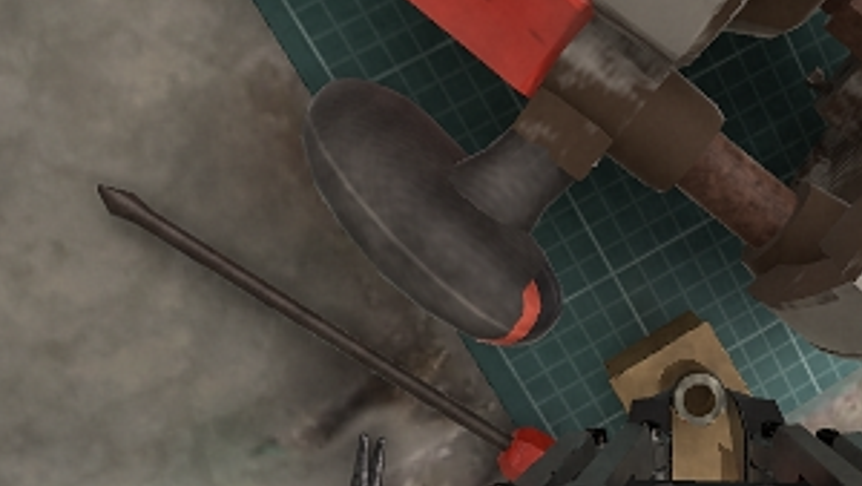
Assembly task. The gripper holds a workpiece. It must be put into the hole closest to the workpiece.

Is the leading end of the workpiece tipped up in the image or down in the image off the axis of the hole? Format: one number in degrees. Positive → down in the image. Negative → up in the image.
-5.8

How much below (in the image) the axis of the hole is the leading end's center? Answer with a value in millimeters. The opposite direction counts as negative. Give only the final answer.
1

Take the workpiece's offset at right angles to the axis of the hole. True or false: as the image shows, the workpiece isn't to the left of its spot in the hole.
True

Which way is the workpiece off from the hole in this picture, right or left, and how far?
Right, 3 mm

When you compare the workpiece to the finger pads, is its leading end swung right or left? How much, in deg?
left, 0.4°

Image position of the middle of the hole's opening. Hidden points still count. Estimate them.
[686, 388]

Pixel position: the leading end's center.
[697, 393]

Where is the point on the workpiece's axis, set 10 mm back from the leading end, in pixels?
[698, 398]

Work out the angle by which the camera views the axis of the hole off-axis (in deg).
5.9°

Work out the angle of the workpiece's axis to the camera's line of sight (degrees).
10.3°

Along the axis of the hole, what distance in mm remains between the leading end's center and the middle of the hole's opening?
Unclear when looking along the axis: roughly 0 to 18 mm. A side view would settle it.

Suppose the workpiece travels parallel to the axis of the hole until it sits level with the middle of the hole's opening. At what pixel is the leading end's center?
[695, 391]
